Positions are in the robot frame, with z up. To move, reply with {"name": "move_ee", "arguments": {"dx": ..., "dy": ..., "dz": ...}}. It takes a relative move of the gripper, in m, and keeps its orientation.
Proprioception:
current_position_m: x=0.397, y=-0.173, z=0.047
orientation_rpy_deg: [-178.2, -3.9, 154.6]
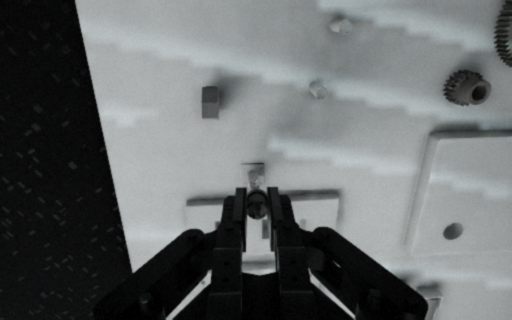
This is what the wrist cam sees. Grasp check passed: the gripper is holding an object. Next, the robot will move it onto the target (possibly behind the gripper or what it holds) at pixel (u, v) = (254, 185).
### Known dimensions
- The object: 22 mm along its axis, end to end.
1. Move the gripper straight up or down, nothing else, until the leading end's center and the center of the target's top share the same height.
{"name": "move_ee", "arguments": {"dx": 0.000, "dy": 0.000, "dz": -0.013}}

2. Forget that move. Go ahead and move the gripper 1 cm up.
{"name": "move_ee", "arguments": {"dx": 0.000, "dy": 0.000, "dz": 0.010}}
